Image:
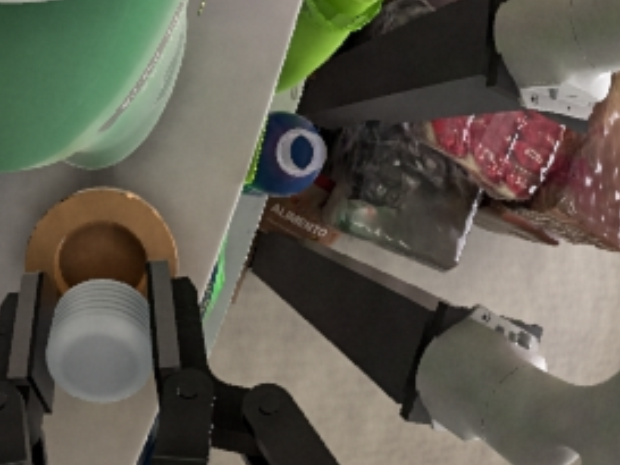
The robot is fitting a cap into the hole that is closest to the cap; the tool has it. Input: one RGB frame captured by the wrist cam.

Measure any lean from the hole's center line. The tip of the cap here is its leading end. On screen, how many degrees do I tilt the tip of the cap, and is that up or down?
14°, down
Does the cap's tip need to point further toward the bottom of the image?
Yes
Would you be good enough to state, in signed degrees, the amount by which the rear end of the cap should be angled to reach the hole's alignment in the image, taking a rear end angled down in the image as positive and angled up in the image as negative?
-14°
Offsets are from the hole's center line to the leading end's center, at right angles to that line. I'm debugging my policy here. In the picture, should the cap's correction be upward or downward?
Upward
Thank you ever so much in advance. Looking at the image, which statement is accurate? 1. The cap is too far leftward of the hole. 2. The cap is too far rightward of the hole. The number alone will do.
2
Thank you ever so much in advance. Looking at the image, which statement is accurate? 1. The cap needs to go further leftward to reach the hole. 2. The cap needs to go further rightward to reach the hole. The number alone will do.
1
